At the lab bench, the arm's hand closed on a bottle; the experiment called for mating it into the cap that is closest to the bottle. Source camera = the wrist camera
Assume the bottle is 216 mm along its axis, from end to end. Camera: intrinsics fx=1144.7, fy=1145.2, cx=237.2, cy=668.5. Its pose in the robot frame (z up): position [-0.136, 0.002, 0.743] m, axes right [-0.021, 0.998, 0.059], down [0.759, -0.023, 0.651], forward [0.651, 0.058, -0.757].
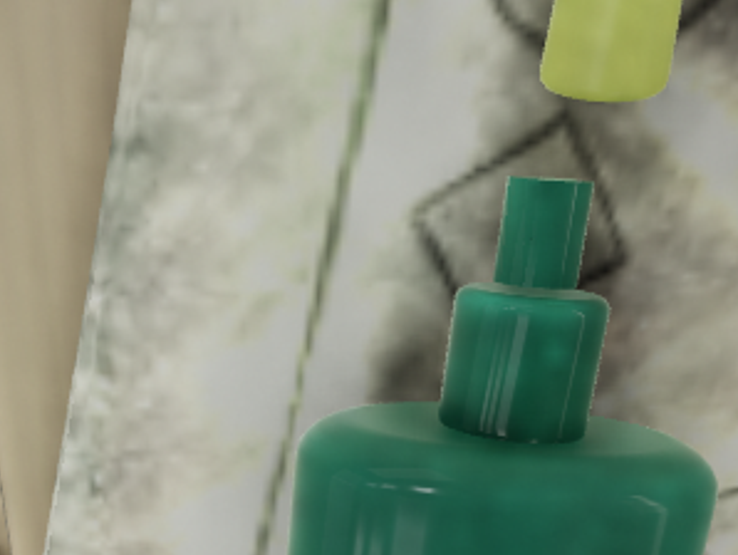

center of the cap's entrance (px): [601, 87]
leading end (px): [550, 178]
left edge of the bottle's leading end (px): [507, 176]
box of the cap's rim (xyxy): [549, 73, 653, 101]
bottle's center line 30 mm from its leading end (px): [504, 468]
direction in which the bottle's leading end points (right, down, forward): [0.06, -0.90, -0.43]
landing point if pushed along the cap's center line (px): [567, 84]
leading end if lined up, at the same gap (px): [583, 182]
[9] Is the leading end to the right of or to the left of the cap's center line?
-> left
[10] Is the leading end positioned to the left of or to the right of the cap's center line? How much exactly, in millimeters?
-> left, 3 mm
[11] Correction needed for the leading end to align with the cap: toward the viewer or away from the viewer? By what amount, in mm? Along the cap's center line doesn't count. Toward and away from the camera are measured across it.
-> 0 mm
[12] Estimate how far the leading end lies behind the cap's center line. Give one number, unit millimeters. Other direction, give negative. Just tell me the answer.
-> 0
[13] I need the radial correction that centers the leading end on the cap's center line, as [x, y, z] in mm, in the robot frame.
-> [-0.1, 3.0, 1.2]
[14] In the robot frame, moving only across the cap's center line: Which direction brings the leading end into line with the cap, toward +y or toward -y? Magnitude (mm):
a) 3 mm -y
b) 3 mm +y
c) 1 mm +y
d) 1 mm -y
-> b
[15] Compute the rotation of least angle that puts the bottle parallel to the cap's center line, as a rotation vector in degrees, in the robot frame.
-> [0, 15, 4]
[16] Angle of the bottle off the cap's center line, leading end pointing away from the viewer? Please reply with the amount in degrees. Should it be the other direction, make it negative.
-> 16
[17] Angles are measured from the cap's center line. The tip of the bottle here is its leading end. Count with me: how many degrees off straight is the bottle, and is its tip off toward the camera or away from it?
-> 16 degrees, away from the camera.
